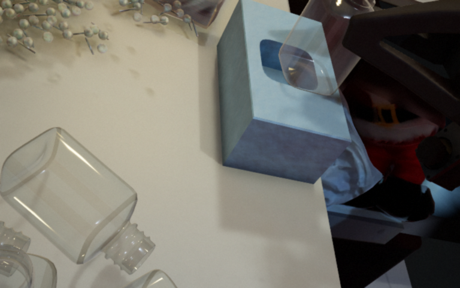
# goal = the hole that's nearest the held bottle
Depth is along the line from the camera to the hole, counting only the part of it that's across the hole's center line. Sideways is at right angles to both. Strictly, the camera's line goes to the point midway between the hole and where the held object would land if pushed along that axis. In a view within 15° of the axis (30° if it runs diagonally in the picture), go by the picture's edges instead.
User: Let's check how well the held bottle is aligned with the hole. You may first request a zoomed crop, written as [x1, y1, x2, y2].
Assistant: [200, 0, 400, 200]
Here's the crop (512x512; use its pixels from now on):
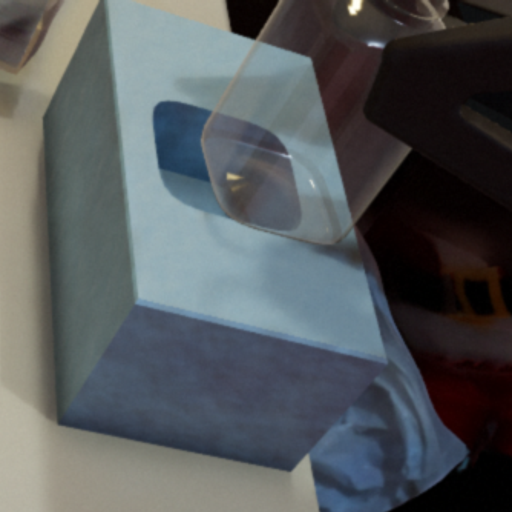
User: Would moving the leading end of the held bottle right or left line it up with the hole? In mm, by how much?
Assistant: Left, 9.5 mm
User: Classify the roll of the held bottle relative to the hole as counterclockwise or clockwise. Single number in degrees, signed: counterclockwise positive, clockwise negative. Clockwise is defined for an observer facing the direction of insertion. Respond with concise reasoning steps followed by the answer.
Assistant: Across its lower end, its midline runs from [204, 175] to [326, 208]
Matched to the hole, that would run from [203, 173] to [326, 210]
So it's rolled about 2° counterclockwise
Final answer: 2
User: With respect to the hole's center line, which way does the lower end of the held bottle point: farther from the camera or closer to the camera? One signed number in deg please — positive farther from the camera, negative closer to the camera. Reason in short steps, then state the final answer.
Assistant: If it were straight, the held bottle would be seen about 56° from end-on
It's seen about 59° from end-on
Its top leans 59 - 56 = 3° farther from the camera, so its lower end points closer to the camera
Final answer: -3
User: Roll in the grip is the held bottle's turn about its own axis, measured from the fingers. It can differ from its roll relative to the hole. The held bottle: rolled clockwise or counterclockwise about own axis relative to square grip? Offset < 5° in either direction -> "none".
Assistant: none
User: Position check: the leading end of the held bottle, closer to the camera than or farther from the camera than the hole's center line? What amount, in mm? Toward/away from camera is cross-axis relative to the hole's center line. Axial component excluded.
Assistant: Closer, 2.5 mm
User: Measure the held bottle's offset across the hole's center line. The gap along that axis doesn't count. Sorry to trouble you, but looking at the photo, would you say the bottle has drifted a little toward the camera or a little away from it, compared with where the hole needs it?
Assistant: toward
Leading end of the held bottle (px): [266, 192]
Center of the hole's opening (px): [226, 164]
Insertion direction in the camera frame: [-0.37, 0.60, 0.71]
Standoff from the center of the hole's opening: 1.3 mm
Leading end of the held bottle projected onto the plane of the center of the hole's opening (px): [263, 197]
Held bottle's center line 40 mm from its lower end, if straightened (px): [376, 32]
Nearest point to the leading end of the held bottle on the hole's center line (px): [230, 159]
